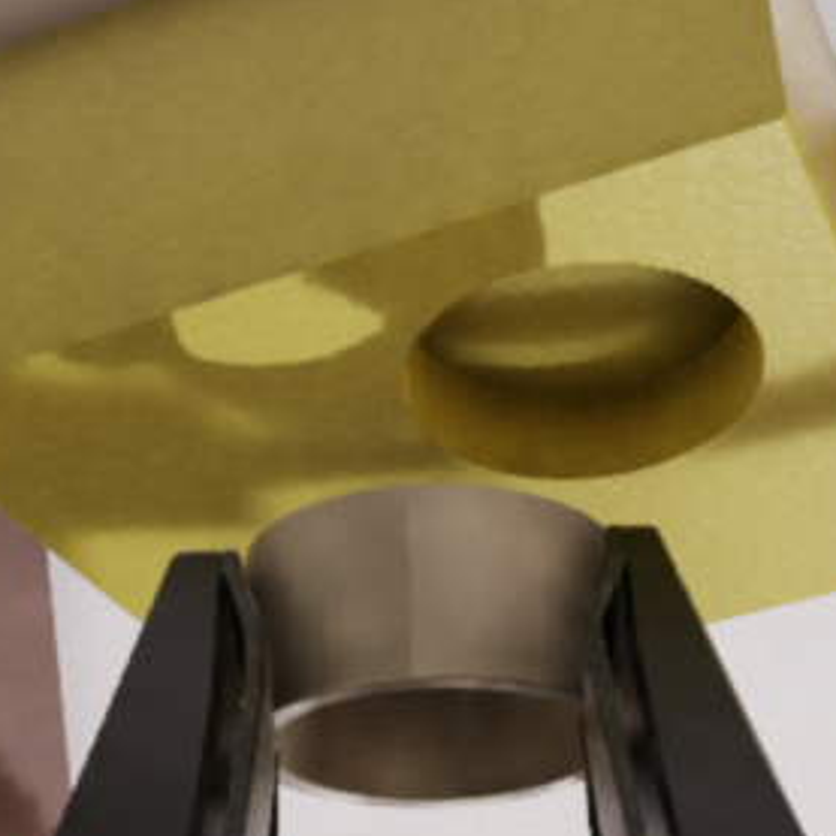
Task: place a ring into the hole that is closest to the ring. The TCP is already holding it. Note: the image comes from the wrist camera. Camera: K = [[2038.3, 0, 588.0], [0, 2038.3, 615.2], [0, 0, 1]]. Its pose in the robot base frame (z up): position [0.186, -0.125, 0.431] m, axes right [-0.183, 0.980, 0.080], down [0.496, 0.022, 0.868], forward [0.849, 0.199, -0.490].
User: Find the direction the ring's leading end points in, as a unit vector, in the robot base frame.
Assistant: [-0.12, 0.01, -0.99]
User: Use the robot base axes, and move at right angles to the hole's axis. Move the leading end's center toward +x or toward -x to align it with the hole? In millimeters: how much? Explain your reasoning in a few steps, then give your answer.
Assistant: Move to the right ≈ 11.4 mm, along [-0.19, 0.98, 0.00]
Move further from the camera ≈ 0.0 mm, along [0.98, 0.19, 0.00]
x: 11.4 × -0.19 + 0.0 × 0.98 = -2.2 mm
So: -x, 2.2 mm
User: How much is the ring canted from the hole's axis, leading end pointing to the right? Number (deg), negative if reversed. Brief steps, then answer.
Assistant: Leading end at (433, 567)
10 mm back along its center line: (437, 705)
If it were straight, that would be at (440, 697)
The difference has a component of 4.3 px to the left
At about 15.17 px/mm, that's 4.3 / 15.17 = 0.3 mm
Its tail end leans asin(0.3 / 10) = 2° that way, so its leading end points to the right
So: 2
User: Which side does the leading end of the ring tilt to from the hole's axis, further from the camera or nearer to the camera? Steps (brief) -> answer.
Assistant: If it were straight, the ring would be seen about 59° from end-on
It's seen about 66° from end-on
Its tail end leans 66 - 59 = 7° further from the camera, so its leading end points nearer to the camera
So: nearer
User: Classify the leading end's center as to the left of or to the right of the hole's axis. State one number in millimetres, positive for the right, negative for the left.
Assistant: -11.4
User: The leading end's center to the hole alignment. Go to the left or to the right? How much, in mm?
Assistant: right, 11.4 mm
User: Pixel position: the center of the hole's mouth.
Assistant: (583, 379)
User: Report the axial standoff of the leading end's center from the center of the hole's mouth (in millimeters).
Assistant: 14.9 mm
